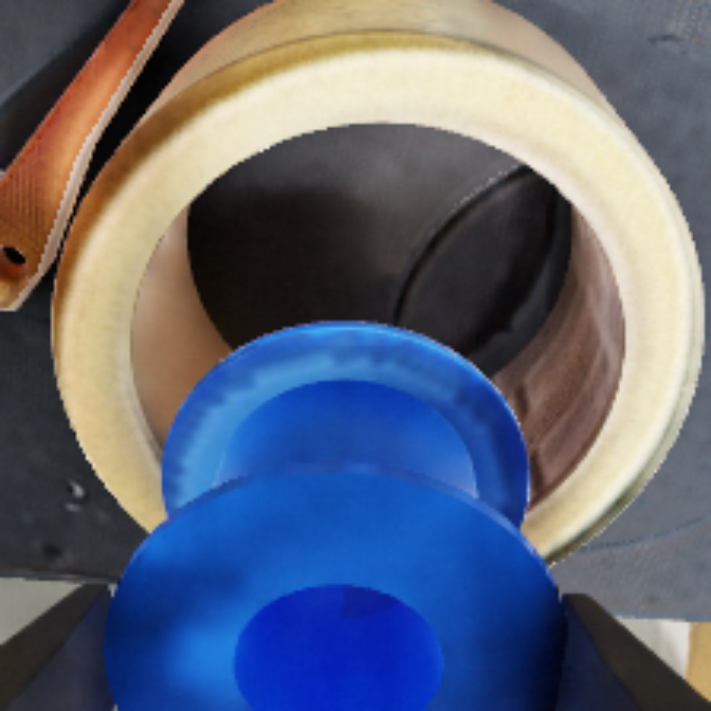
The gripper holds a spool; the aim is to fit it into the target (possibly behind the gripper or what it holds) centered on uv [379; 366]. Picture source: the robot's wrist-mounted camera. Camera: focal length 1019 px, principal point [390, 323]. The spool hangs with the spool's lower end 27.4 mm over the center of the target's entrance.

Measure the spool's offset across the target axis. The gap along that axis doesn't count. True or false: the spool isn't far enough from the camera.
False
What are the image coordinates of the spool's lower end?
[346, 483]
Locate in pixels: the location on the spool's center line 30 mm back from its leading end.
[341, 640]
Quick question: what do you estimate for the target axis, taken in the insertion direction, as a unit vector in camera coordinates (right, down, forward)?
[0.00, -0.45, 0.89]
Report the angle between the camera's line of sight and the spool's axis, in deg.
35°
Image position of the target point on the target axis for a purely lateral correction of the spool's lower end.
[378, 464]
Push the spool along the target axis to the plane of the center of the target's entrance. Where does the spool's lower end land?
[352, 384]
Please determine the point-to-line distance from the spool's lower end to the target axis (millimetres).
5.5 mm
